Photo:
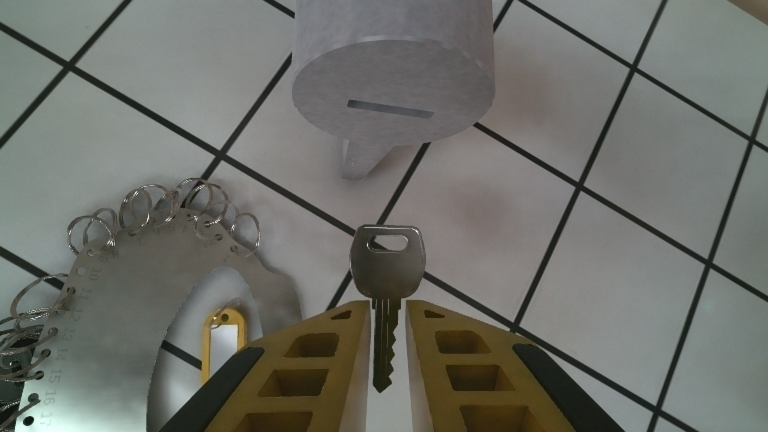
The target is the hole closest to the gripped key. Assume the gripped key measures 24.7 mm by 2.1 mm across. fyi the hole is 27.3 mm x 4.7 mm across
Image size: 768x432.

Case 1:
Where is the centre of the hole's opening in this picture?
[391, 109]
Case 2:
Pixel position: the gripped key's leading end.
[388, 224]
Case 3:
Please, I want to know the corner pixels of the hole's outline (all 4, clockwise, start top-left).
[348, 99], [435, 112], [429, 118], [346, 107]
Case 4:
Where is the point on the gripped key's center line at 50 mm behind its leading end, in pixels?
[384, 384]
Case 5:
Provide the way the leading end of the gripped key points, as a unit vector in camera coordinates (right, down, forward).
[0.03, -1.00, 0.06]
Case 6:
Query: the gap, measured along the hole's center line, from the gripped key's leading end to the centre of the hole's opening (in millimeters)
35 mm
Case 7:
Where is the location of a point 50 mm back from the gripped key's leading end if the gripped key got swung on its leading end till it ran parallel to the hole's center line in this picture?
[386, 391]
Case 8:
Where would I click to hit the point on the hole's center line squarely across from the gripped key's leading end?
[389, 221]
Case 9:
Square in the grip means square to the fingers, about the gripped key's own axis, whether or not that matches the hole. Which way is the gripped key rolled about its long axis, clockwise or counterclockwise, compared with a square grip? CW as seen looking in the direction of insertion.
clockwise
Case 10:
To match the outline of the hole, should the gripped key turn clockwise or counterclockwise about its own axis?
clockwise
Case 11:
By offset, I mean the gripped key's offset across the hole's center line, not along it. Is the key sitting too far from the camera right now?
Yes
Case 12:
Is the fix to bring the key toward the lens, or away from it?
Toward the lens, 9 mm.
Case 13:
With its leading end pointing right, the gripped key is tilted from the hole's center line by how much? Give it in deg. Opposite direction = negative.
1
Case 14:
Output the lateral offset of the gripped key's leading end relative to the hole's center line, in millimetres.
9 mm
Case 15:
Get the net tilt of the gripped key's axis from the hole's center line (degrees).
5°
